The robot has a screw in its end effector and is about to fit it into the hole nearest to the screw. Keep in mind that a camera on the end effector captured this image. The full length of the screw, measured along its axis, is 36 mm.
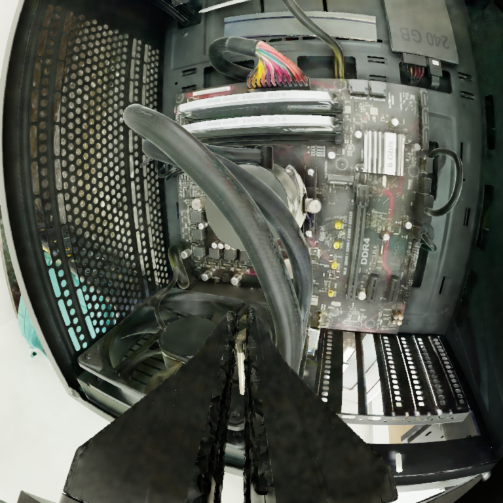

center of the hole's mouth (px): (235, 414)
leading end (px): (243, 392)
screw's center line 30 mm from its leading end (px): (240, 347)
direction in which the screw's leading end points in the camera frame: [0.02, 0.95, 0.32]
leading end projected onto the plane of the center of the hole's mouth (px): (243, 403)
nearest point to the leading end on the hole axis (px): (234, 404)
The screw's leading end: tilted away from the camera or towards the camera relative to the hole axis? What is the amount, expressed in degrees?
0 deg
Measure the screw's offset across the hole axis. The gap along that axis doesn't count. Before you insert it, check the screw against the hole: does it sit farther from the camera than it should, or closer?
Farther
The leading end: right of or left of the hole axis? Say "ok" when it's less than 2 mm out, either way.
right
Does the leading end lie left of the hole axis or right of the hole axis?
right
